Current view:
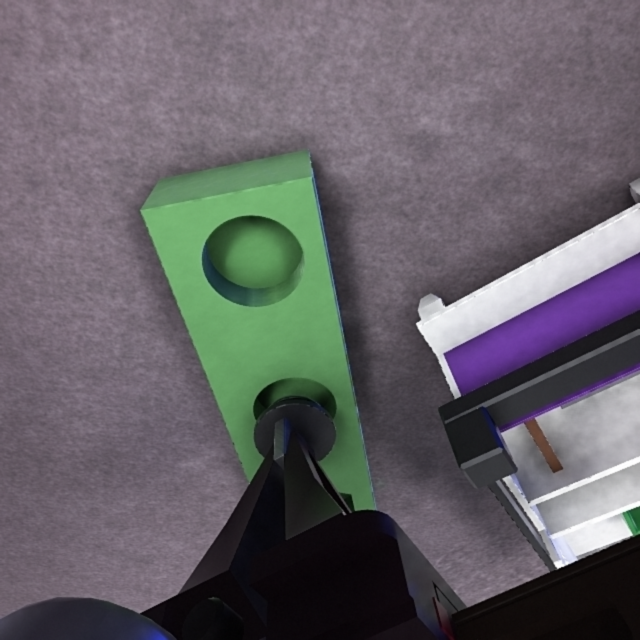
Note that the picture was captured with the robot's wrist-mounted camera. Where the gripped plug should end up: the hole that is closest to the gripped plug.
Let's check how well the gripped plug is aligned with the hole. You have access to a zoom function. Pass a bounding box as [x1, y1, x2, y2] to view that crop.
[220, 340, 360, 480]
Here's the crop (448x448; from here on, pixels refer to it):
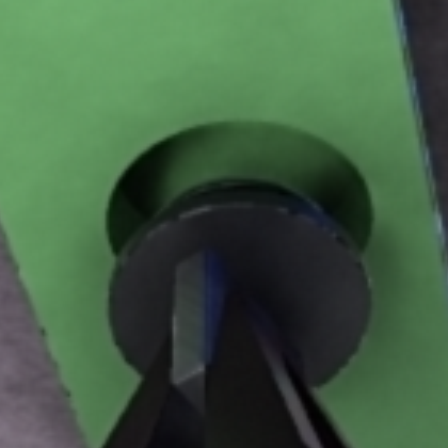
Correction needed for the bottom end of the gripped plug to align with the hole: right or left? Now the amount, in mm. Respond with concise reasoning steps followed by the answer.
Leading end at [239, 245], hole at [240, 222]
Gap along the axis ≈ 1.2 mm
Pushed straight in, it lands at [239, 238]
Its miss has a component of 1.8 px left
Scale that way ≈ 8.33 px/mm
Offset = 1.8 / 8.33 = 0.2 mm
=> 0.2 mm right
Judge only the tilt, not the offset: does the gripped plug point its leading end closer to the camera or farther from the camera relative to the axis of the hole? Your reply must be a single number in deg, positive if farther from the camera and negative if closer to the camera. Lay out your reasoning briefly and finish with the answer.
If it were straight, the gripped plug would be seen about 44° from end-on
It's seen about 38° from end-on
Its rear end leans 44 - 38 = 6° closer to the camera, so its leading end points farther from the camera
=> 6
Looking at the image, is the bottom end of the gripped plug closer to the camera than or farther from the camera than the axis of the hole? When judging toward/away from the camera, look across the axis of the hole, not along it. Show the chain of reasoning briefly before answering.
Leading end at [239, 245], hole at [240, 222]
Gap along the axis ≈ 1.2 mm
Pushed straight in, it lands at [239, 238]
Its miss has a component of 15.5 px farther from the camera
Scale that way ≈ 6.09 px/mm
Offset = 15.5 / 6.09 = 2.5 mm
=> Farther
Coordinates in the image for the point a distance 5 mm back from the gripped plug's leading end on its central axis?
[239, 272]
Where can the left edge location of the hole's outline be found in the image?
[106, 227]
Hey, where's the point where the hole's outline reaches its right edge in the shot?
[373, 217]
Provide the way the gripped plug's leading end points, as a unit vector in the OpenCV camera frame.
[-0.05, -0.46, 0.89]
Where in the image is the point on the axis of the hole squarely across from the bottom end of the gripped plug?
[240, 230]
